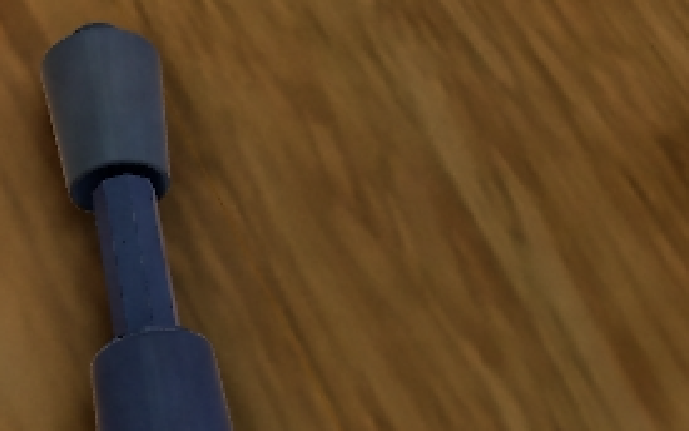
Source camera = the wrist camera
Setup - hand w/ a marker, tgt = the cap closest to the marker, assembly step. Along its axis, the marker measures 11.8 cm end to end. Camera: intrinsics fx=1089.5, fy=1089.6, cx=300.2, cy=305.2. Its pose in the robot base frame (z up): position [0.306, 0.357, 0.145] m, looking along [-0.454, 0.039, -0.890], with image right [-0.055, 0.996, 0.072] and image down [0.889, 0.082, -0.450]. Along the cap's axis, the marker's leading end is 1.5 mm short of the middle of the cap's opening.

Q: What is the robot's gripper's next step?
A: It's lined up and straight, so push it straight in.

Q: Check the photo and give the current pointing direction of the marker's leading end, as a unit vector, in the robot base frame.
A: [-0.96, -0.27, -0.01]

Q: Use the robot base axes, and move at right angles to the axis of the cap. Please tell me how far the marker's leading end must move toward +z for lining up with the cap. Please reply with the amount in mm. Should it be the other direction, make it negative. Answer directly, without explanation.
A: -1.6

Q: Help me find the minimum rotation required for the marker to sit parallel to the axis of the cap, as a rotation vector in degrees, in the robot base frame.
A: [0, 1, -1]

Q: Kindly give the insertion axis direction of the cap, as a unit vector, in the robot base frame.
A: [-0.97, -0.26, 0.00]

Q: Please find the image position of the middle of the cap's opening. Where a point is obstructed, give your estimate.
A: (120, 189)

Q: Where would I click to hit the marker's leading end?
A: (123, 192)

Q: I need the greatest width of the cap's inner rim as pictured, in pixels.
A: 92 px

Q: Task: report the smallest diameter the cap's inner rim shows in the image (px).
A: 50 px

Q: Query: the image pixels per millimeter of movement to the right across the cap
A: 6.9

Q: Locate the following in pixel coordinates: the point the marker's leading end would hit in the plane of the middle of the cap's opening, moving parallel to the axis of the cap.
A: (122, 183)

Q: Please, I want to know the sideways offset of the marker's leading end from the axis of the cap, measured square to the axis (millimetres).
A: 1.6 mm
